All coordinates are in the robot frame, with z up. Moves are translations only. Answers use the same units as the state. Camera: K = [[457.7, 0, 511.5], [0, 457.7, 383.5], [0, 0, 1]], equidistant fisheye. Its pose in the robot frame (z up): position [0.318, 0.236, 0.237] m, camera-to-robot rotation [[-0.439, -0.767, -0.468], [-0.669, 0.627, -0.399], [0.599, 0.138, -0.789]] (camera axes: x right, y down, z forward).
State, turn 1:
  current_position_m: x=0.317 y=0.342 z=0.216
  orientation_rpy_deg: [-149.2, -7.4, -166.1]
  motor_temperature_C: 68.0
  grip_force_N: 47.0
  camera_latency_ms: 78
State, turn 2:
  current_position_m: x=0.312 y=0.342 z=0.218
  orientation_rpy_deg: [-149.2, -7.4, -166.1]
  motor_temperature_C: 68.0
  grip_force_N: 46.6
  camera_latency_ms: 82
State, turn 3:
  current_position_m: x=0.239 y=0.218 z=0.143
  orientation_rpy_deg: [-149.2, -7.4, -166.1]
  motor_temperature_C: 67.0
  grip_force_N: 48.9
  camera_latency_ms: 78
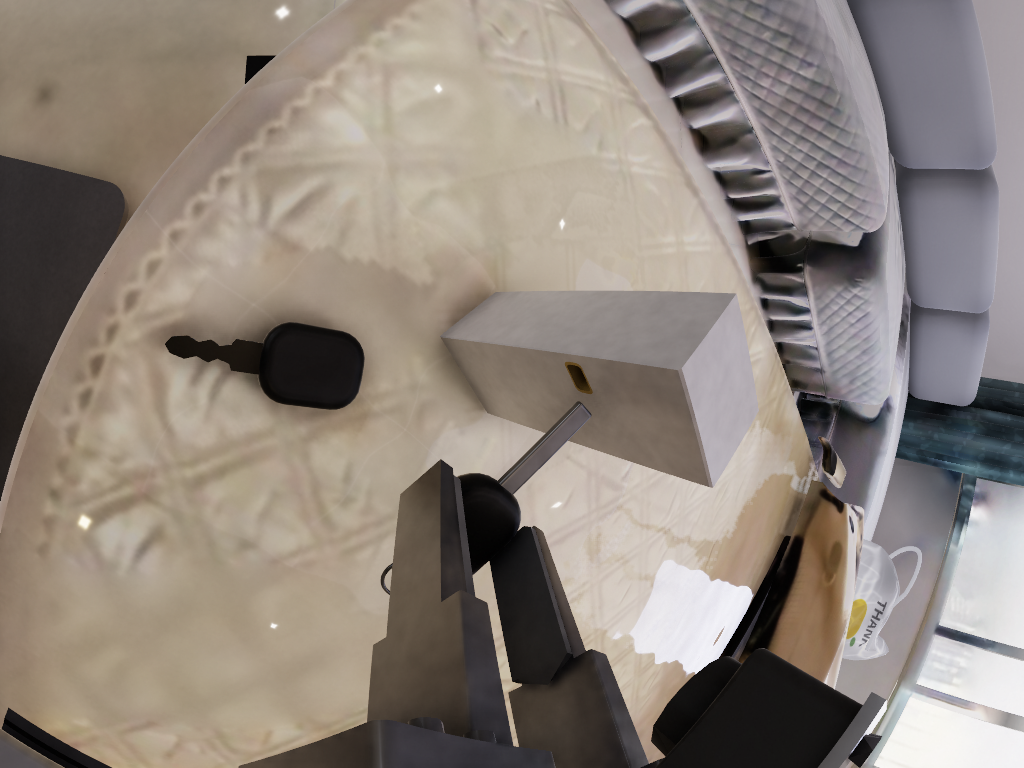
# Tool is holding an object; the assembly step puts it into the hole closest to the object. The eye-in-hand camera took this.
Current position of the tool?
x=0.239 y=0.218 z=0.143
